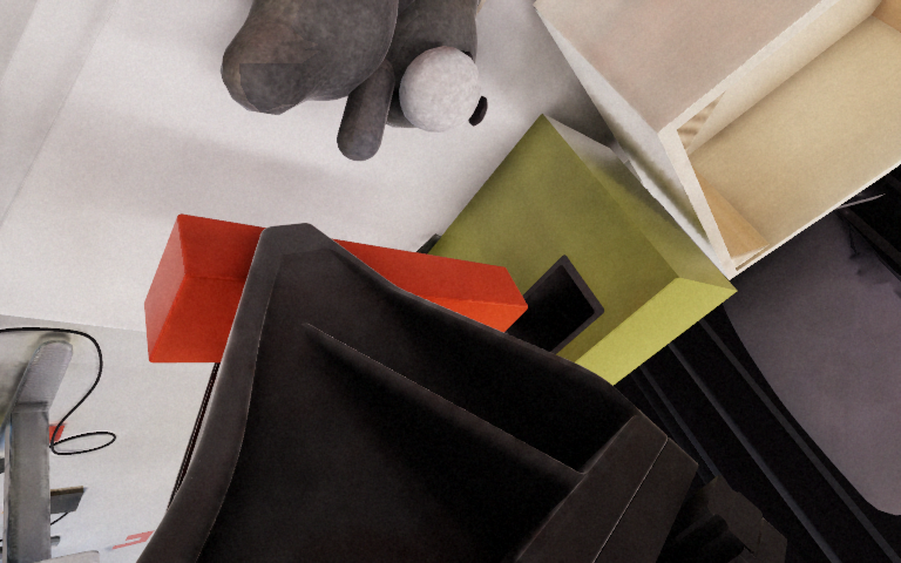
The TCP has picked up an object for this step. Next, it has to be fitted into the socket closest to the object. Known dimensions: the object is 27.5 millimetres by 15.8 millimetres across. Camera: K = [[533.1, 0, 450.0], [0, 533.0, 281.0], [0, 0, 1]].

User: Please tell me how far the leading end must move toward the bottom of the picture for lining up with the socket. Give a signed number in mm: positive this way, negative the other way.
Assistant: 0
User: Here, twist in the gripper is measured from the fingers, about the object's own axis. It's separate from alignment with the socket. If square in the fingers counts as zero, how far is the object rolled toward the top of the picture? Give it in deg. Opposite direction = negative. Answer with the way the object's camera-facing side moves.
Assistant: -7
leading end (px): [490, 315]
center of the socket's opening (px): [545, 317]
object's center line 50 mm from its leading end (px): [346, 304]
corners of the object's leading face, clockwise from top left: [506, 266], [530, 307], [474, 362], [455, 321]
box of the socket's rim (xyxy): [502, 263, 595, 370]
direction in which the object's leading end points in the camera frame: [0.75, 0.09, 0.65]
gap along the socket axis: 31 mm
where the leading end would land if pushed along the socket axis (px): [549, 319]
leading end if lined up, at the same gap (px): [486, 313]
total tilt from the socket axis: 3°
